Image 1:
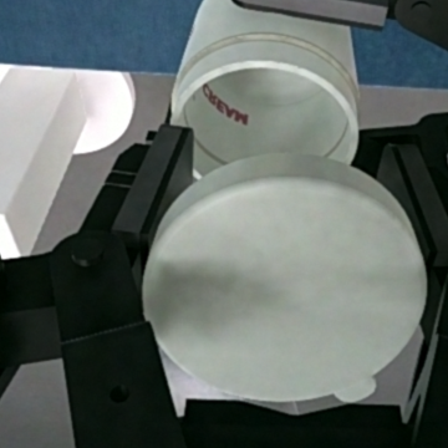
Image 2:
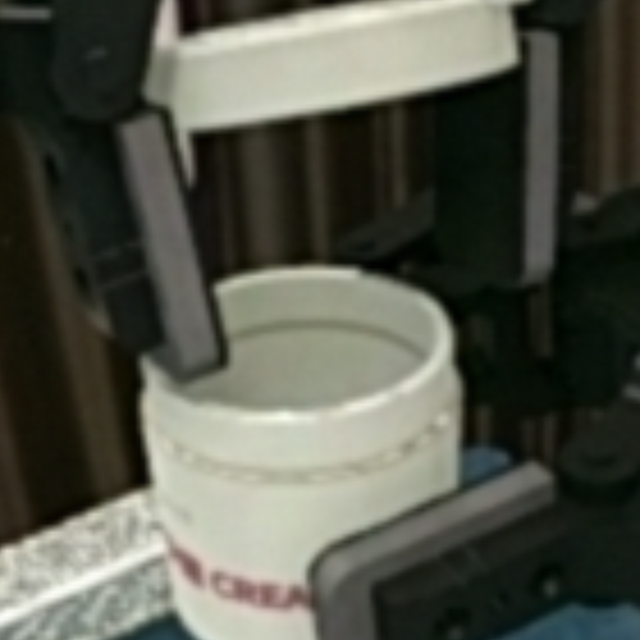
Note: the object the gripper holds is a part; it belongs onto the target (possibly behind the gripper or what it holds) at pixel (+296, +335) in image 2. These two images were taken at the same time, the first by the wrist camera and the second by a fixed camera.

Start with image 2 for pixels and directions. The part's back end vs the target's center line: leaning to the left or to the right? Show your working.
Leading end at (324, 92)
10 mm back along its center line: (309, 20)
If it were straight, that would be at (317, 22)
The difference has a component of 7.9 px to the left
At about 7.51 px/mm, that's 7.9 / 7.51 = 1.1 mm
Its back end leans asin(1.1 / 10) = 6° that way, so its leading end points to the right
Answer: Left
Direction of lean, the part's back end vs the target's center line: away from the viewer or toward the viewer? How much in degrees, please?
14 degrees away
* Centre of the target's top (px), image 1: (265, 140)
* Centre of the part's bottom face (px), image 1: (286, 269)
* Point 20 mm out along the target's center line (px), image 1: (260, 200)
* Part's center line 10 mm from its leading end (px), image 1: (287, 302)
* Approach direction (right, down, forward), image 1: [-0.02, -0.67, 0.74]
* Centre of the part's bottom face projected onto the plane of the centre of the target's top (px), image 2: (342, 328)
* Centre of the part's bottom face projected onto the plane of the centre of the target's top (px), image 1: (290, 149)
